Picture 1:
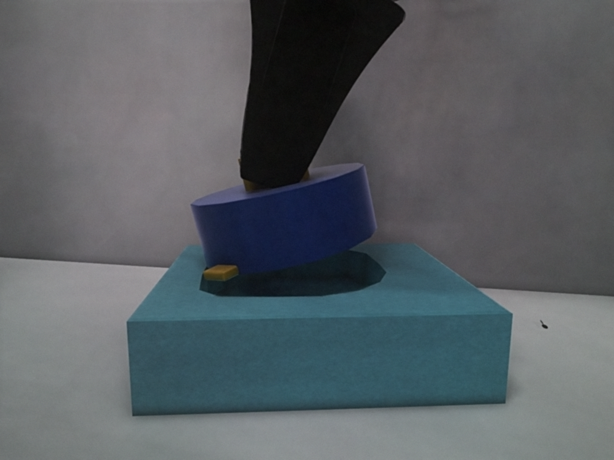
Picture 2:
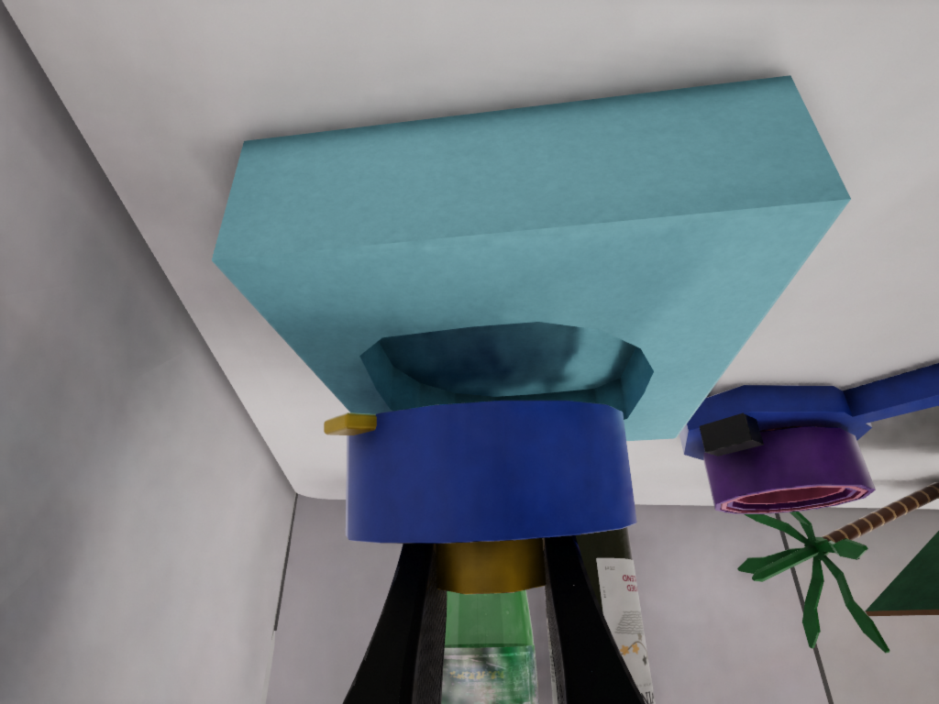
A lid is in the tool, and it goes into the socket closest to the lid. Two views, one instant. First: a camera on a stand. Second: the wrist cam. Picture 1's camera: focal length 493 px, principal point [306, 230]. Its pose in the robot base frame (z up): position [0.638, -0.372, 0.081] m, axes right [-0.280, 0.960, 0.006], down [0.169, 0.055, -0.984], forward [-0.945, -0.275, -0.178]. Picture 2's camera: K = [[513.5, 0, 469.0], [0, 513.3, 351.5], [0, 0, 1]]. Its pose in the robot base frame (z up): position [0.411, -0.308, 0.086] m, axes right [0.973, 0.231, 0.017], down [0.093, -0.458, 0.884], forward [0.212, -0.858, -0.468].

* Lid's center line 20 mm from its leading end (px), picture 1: [281, 198]

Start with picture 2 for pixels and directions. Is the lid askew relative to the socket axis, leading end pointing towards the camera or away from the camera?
Towards

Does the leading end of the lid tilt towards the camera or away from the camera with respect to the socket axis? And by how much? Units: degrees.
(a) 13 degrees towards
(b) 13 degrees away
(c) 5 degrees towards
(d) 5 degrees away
a
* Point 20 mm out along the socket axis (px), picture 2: [517, 464]
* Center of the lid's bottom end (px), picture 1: [292, 244]
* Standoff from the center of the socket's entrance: 8.4 mm
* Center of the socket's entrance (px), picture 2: [512, 391]
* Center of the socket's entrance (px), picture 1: [294, 268]

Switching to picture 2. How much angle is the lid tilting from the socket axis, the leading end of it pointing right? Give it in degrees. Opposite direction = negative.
-1

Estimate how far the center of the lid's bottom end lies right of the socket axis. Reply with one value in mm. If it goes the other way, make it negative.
-8.3

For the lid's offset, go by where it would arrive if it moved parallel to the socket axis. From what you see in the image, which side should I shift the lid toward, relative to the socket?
The right
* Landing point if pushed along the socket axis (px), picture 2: [482, 394]
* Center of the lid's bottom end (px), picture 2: [483, 423]
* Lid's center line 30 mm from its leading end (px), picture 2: [490, 542]
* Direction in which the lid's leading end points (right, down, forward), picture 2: [-0.05, -0.96, 0.26]
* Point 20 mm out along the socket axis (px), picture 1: [294, 220]
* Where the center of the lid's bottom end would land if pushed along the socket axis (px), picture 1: [292, 263]
